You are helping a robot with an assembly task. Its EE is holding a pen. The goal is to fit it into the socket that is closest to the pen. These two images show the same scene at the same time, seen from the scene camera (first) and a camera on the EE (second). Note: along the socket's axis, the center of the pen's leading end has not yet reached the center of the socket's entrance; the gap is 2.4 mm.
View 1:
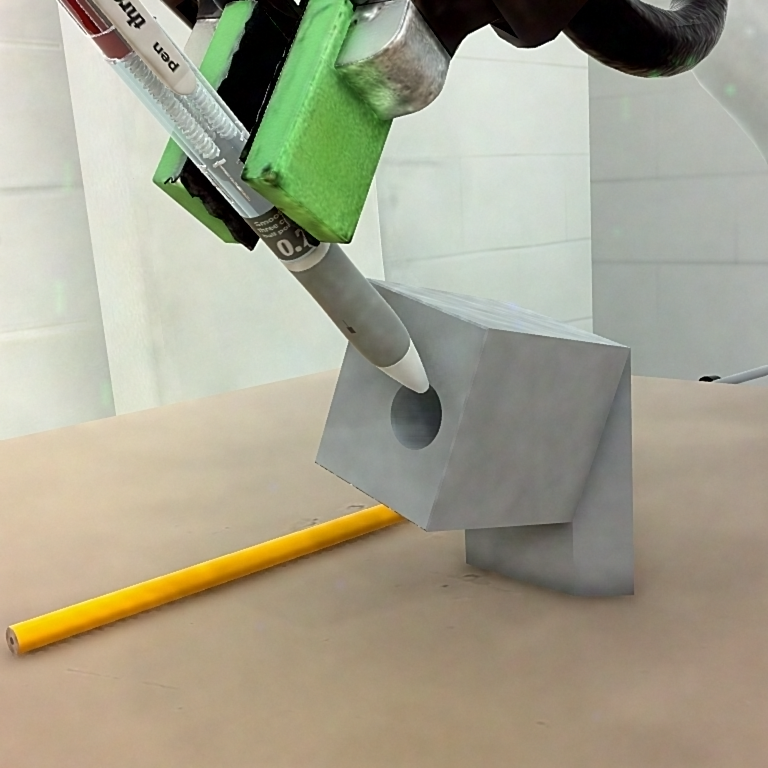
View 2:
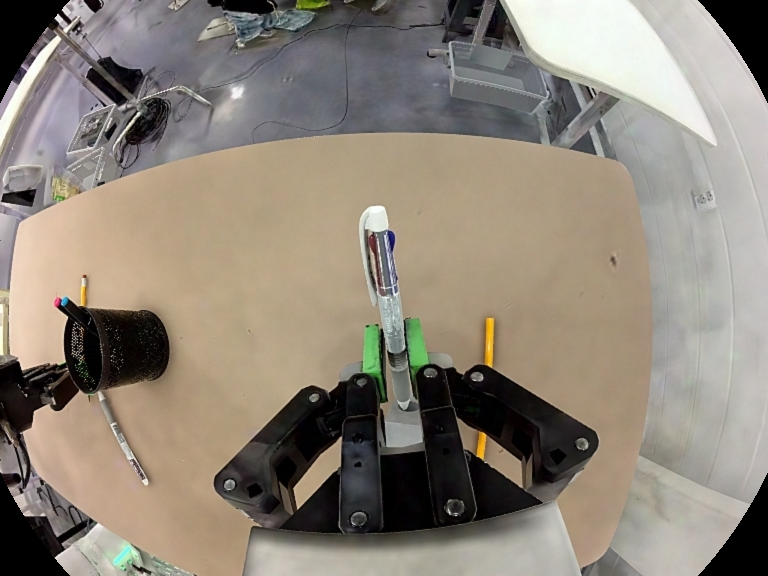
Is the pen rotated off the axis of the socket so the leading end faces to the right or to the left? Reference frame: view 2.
Right

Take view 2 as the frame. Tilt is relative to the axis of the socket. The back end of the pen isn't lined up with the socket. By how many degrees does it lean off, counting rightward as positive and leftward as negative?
-5°

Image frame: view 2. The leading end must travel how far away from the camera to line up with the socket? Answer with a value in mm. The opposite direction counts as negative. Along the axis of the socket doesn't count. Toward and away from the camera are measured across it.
6.8

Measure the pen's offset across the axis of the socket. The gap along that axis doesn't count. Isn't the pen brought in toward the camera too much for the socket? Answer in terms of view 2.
Yes

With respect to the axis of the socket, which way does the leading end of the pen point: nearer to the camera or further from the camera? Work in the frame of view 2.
Further

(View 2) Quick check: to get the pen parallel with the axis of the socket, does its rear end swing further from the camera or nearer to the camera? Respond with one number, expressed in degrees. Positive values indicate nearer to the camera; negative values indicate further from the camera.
-30
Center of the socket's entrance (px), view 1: (415, 414)
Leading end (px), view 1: (422, 387)
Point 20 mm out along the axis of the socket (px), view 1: (352, 411)
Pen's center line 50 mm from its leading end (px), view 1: (307, 250)
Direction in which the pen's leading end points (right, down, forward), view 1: [0.46, 0.52, 0.72]
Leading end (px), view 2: (404, 407)
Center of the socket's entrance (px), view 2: (408, 406)
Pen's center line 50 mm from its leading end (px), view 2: (398, 364)
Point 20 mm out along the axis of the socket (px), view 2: (410, 381)
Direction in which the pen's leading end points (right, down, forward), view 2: [0.12, 0.80, 0.59]
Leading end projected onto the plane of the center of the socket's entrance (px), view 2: (404, 410)
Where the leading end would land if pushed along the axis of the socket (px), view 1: (429, 387)

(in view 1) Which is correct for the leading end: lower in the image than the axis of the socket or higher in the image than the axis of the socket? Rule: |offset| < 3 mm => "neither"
Higher

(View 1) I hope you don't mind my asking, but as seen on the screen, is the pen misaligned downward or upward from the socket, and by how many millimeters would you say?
Upward, 6.3 mm
